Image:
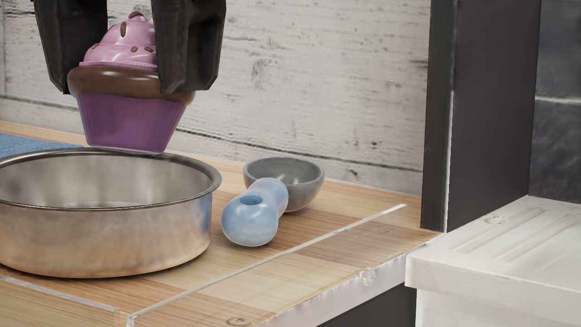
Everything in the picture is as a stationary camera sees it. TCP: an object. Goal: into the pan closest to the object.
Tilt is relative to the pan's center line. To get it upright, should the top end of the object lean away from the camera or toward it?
toward

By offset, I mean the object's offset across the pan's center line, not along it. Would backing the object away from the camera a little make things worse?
Yes

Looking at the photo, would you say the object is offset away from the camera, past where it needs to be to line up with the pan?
Yes

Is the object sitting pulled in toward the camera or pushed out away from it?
Pushed out away from the camera, 5 mm.

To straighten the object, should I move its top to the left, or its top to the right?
Top to the left

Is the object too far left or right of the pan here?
right
